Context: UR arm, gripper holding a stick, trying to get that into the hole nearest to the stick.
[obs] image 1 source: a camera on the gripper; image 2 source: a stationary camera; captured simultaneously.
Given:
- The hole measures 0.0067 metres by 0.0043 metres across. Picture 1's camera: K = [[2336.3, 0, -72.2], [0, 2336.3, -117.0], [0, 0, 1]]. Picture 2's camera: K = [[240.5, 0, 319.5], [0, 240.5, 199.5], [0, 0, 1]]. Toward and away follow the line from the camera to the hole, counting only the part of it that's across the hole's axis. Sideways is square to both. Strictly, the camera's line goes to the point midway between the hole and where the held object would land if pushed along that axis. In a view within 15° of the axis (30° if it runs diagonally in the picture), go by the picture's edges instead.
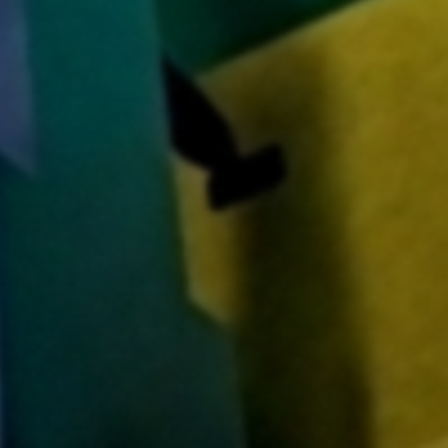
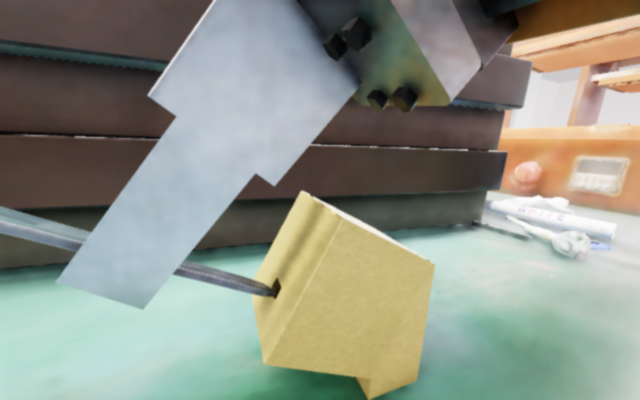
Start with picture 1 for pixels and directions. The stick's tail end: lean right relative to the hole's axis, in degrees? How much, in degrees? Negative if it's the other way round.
0
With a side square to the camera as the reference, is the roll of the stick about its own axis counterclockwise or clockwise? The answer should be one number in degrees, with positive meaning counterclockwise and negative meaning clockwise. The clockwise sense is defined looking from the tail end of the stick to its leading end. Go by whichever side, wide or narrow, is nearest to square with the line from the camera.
-26
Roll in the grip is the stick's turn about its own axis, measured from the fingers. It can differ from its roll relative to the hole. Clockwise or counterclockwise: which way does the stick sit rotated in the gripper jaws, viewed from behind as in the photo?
Counterclockwise
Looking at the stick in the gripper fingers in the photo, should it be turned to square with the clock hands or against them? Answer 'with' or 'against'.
with
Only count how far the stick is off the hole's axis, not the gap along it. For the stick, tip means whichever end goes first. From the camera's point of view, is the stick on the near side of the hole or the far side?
The far side.
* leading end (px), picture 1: (232, 171)
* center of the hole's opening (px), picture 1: (245, 178)
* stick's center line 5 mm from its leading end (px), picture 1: (199, 133)
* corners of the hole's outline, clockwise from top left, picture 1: (205, 174), (281, 141), (286, 182), (209, 215)
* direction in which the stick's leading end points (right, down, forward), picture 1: [0.57, 0.65, 0.51]
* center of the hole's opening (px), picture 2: (276, 288)
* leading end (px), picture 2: (274, 293)
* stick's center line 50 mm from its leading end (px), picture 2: (70, 238)
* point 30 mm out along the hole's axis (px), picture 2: (173, 258)
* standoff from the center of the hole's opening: 0.0 mm
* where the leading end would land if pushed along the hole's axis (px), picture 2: (274, 293)
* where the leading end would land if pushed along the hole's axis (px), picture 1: (232, 171)
